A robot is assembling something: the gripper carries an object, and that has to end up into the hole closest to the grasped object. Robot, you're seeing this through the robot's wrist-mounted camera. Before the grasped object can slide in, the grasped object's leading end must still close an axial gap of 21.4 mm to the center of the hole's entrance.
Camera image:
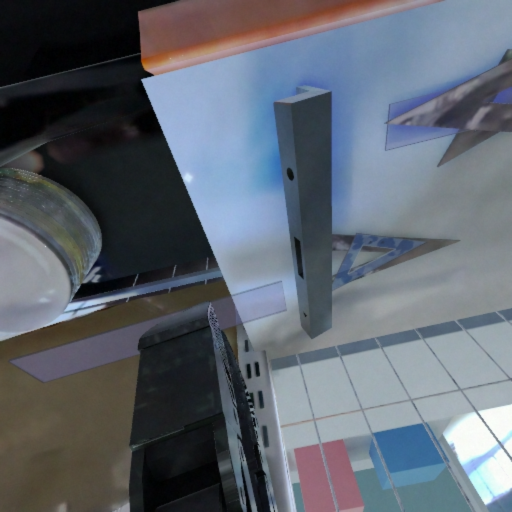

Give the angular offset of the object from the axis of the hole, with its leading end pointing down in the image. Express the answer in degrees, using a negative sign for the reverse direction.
+10.1
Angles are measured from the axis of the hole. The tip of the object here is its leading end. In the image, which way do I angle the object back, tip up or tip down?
Tip up
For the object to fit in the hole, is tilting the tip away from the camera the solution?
Yes
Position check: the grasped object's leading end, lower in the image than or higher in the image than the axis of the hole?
Lower
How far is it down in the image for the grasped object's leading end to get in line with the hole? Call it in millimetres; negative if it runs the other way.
-17.0
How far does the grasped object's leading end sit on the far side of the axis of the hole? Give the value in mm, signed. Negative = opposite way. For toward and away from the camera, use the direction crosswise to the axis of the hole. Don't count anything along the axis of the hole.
-2.3
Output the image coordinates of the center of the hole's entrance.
(299,259)
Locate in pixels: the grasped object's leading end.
(284,296)
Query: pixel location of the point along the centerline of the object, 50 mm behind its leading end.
(206,319)
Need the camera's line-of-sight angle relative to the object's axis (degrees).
83.7°
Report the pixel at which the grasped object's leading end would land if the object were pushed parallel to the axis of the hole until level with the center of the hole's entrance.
(312,281)
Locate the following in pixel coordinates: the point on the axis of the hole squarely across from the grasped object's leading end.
(271,272)
